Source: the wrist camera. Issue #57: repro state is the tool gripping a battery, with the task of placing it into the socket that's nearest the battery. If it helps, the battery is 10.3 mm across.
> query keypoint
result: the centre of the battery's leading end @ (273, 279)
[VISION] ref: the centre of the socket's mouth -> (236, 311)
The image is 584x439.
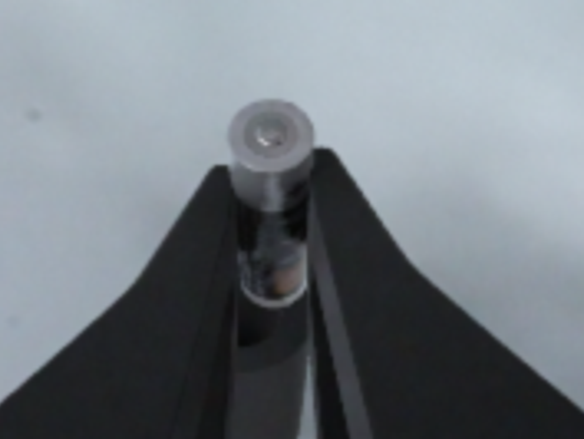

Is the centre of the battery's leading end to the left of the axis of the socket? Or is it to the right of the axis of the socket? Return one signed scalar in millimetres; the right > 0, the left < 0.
6

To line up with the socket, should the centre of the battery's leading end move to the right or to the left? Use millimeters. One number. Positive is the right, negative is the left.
-6

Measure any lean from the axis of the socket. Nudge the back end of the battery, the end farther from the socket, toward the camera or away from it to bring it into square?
Away from it

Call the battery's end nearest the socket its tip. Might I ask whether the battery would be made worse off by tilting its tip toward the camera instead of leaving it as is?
No

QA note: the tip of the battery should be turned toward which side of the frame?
Left

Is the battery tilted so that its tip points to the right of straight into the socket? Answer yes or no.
yes

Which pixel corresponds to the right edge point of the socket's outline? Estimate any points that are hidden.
(282, 313)

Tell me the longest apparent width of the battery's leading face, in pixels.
66 px

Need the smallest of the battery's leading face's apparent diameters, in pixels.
59 px

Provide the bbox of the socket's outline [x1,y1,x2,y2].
[190, 276, 281, 347]

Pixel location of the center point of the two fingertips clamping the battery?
(271, 190)

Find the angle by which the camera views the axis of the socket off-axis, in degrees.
37°

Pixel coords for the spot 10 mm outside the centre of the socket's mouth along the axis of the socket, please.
(236, 272)

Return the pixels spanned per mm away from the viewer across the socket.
4.7

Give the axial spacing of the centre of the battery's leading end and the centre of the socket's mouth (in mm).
8 mm

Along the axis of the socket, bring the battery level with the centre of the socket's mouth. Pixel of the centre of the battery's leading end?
(271, 311)
